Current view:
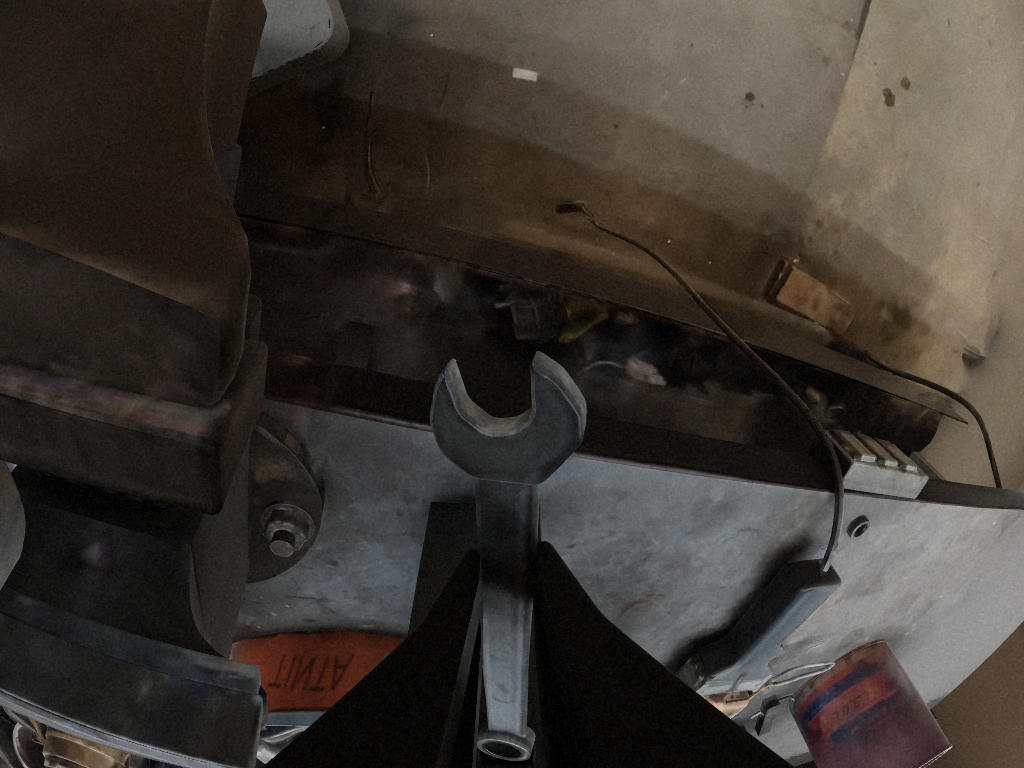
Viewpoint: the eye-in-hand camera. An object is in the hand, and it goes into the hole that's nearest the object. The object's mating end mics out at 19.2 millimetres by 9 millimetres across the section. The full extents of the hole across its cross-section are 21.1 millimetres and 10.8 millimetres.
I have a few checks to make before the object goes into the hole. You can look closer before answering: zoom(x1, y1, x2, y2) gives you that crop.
zoom(450, 658, 560, 768)
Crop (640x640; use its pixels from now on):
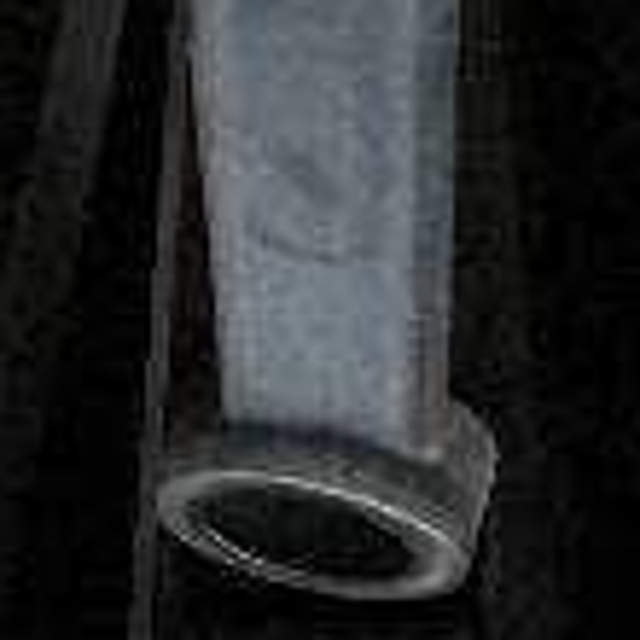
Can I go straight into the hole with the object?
No. Roll the object 13° anticlockwise, as seen from its back end. Then push it straight in.
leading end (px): [324, 531]
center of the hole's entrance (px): [329, 547]
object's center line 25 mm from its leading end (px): [325, 382]
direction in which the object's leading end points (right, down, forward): [-0.01, 0.87, 0.50]
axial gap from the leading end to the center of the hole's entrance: 3.5 mm
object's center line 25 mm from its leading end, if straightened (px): [323, 384]
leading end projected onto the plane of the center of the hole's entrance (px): [325, 549]
